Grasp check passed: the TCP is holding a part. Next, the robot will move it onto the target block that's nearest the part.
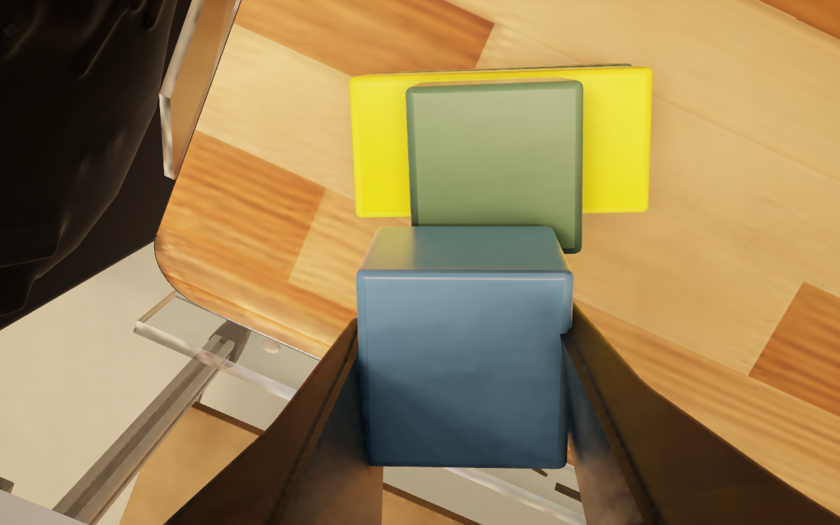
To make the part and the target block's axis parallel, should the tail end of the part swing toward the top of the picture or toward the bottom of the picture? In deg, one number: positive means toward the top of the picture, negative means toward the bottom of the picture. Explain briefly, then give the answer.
Leading end at (464, 308)
20 mm back along its center line: (464, 350)
If it were straight, that would be at (462, 348)
The difference has a component of 2.0 px toward the bottom of the picture
At about 6.4 px/mm, that's 2.0 / 6.4 = 0.3 mm
Its tail end leans asin(0.3 / 20) = 1° that way, so its leading end points toward the top of the picture
Final answer: 1
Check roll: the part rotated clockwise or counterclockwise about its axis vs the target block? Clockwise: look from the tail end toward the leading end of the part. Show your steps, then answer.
Across its leading end, its midline runs from (378, 308) to (550, 309)
Matched to the target block, that would run from (378, 310) to (550, 306)
So it's rolled about 2° clockwise
Final answer: Clockwise
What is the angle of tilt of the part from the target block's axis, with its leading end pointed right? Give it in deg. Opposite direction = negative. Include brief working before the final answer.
Leading end at (464, 308)
20 mm back along its center line: (464, 350)
If it were straight, that would be at (462, 348)
The difference has a component of 1.4 px right
At about 6.79 px/mm, that's 1.4 / 6.79 = 0.2 mm
Its tail end leans asin(0.2 / 20) = 1° that way, so its leading end points left
Final answer: -1
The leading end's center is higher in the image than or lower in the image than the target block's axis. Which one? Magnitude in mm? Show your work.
Leading end at (464, 308), target block at (495, 172)
Gap along the axis ≈ 2.7 mm
Pushed straight on, it lands at (464, 304)
Its miss has a component of 131.7 px toward the bottom of the picture
Scale that way ≈ 5.73 px/mm
Offset = 131.7 / 5.73 = 23.0 mm
Final answer: Lower, 23.0 mm
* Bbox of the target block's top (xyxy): [404, 79, 584, 259]
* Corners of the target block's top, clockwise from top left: (404, 86), (584, 79), (583, 255), (411, 259)
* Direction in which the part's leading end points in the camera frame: [0.05, -0.26, 0.96]
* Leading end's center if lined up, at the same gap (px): (495, 175)
